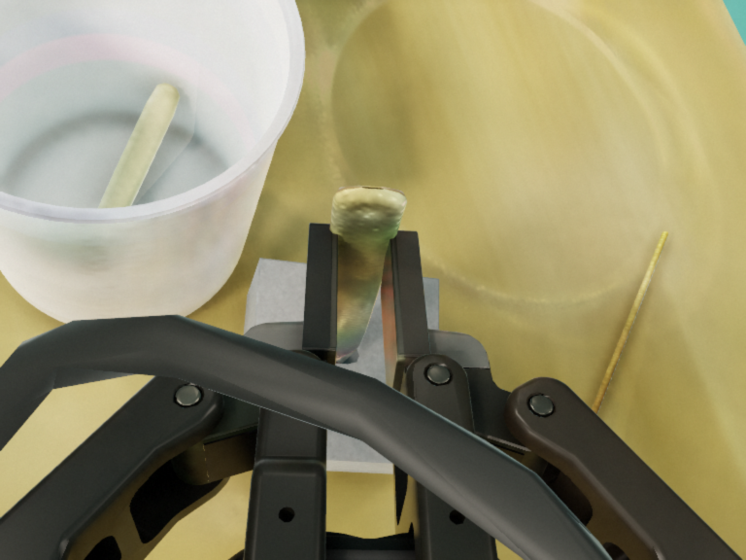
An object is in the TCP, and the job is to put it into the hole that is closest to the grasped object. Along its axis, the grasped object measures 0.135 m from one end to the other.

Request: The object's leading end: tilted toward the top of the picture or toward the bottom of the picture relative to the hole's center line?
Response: Down
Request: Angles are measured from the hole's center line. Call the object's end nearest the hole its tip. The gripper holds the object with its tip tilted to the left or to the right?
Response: The tip is tilted to the right.
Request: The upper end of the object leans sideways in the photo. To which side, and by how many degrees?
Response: Left, 9°
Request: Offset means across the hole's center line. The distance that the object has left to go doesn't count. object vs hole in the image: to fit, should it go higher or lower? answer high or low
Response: high
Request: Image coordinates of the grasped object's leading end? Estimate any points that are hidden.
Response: (336, 360)
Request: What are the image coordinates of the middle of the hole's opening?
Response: (336, 353)
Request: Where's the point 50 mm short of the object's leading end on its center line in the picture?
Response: (345, 318)
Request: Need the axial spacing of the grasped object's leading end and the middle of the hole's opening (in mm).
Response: 4 mm
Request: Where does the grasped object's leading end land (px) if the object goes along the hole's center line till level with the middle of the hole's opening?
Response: (333, 362)
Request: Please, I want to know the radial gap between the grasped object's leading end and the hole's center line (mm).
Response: 4 mm
